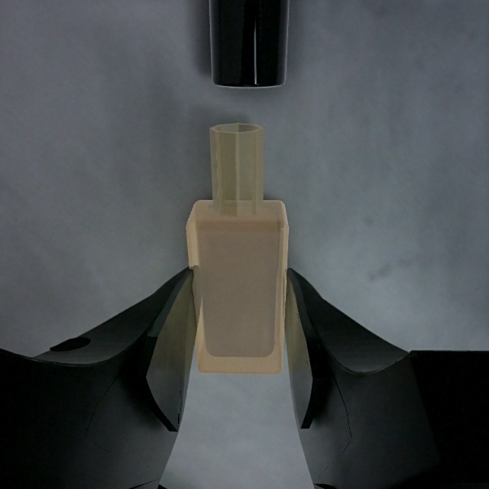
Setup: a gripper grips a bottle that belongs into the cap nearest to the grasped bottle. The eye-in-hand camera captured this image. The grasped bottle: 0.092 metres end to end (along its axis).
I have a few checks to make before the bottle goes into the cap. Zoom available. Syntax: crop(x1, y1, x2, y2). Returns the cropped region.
crop(70, 0, 370, 300)
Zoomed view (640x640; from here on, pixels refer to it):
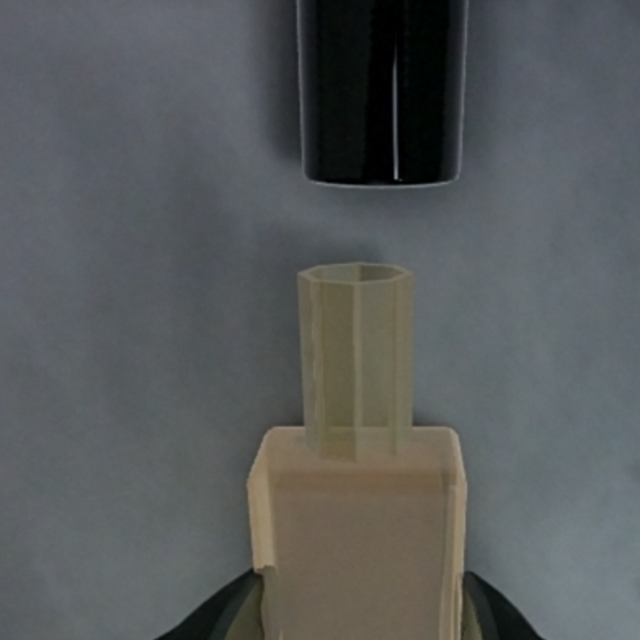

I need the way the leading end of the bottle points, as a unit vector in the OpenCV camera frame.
[-0.01, -0.89, -0.45]

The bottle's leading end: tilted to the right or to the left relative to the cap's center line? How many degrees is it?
Left, 0.5 deg

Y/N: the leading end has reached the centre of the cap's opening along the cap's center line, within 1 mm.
No

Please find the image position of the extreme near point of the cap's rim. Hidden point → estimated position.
[382, 187]

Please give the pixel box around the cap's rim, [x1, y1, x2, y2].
[315, 174, 447, 187]

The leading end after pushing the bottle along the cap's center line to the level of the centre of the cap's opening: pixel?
[354, 180]

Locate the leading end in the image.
[355, 272]

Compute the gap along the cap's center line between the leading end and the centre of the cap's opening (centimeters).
1.25 cm

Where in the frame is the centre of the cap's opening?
[381, 180]

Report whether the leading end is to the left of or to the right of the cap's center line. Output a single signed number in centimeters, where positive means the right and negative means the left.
-0.36

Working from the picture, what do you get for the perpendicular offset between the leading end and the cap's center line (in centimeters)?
0.37 cm
